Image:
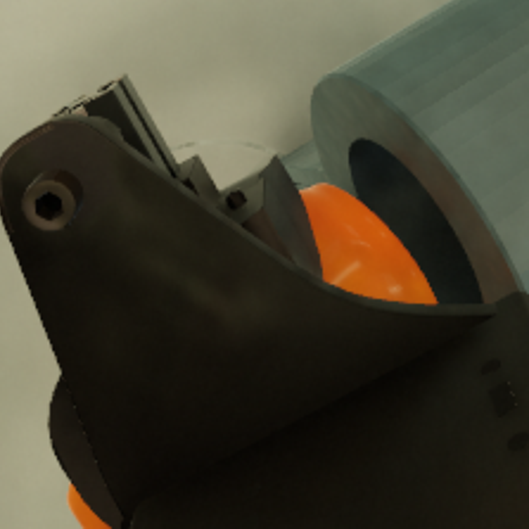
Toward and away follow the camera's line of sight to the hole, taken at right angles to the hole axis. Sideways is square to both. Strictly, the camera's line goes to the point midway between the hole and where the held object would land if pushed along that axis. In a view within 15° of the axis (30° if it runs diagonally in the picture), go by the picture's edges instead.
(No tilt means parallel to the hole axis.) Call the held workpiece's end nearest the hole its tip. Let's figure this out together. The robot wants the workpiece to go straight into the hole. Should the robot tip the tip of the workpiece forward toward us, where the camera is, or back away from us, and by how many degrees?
Forward toward us, 2 degrees.

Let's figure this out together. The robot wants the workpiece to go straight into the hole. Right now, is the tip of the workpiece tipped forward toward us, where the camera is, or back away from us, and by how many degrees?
Back away from us, 2 degrees.

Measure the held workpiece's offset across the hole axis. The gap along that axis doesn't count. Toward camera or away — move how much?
1.9 mm toward the camera.

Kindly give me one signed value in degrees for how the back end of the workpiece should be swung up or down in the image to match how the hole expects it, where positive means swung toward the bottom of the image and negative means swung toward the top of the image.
-7°

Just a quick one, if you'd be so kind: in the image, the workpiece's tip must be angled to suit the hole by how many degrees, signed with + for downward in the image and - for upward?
+7°
